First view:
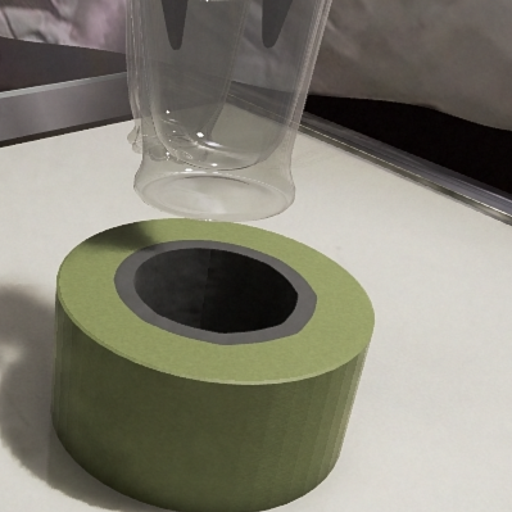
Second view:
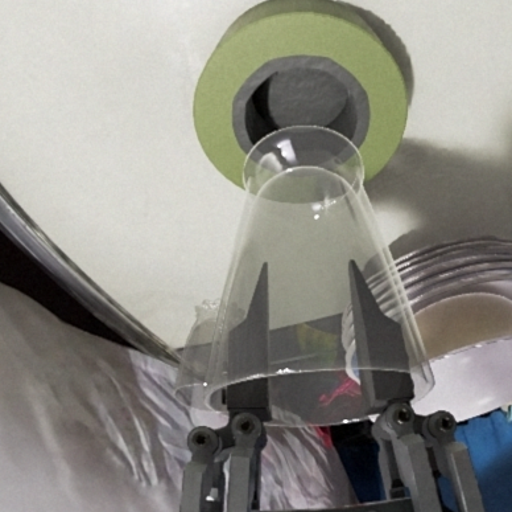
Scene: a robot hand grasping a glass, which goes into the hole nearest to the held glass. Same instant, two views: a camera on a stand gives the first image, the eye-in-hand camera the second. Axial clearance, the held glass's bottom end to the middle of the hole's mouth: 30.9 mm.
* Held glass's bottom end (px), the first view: (213, 196)
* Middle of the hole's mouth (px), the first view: (215, 287)
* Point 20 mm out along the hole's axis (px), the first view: (223, 238)
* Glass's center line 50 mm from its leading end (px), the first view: (225, 52)
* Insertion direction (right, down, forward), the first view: [-0.10, 0.85, 0.52]
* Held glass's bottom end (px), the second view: (303, 171)
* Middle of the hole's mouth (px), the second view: (301, 120)
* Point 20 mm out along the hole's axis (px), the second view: (302, 139)
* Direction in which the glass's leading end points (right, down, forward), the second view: [-0.07, -0.76, 0.65]
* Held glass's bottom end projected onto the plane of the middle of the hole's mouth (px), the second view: (301, 138)
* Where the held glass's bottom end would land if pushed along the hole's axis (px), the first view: (203, 272)
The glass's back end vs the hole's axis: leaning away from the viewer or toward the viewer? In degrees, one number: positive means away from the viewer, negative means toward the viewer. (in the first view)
5
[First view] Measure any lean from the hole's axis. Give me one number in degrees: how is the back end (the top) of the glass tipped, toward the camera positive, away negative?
-5°
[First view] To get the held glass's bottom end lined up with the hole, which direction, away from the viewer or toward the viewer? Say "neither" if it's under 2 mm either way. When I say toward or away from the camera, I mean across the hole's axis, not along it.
Toward
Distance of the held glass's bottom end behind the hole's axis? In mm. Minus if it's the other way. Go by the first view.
10
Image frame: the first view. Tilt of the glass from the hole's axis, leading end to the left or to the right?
Right
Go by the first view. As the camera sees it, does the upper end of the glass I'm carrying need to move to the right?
Yes
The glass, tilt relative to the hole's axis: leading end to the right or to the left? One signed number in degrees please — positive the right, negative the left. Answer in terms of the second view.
0
